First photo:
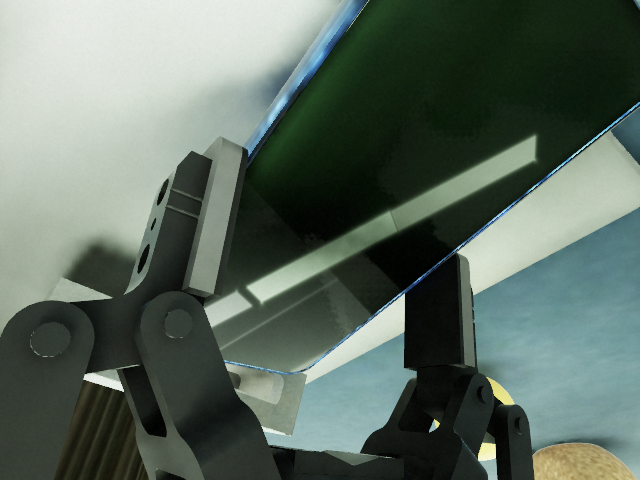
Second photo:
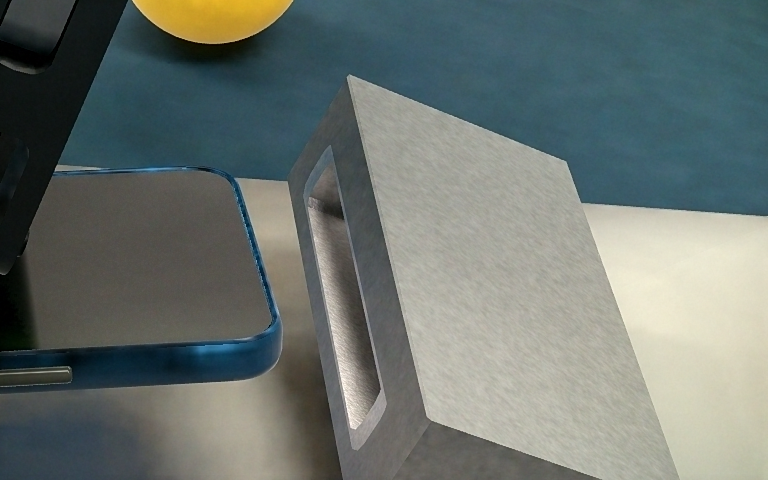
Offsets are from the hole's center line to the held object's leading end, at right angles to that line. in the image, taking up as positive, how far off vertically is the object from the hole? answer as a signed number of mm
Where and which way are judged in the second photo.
-0.7 mm

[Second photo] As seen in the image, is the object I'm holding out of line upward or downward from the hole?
downward

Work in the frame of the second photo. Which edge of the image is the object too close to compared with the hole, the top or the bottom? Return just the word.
bottom

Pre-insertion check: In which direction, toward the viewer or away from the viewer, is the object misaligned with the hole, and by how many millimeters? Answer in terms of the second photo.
Away from the viewer, 4.3 mm

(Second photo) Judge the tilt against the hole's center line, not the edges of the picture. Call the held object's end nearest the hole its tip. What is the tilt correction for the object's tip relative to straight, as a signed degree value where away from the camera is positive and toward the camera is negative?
+11°

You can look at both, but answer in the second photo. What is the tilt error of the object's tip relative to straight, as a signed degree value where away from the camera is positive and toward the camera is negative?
-11°

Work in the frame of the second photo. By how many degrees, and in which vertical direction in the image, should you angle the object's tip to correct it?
22° down

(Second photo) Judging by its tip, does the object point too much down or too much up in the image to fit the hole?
up
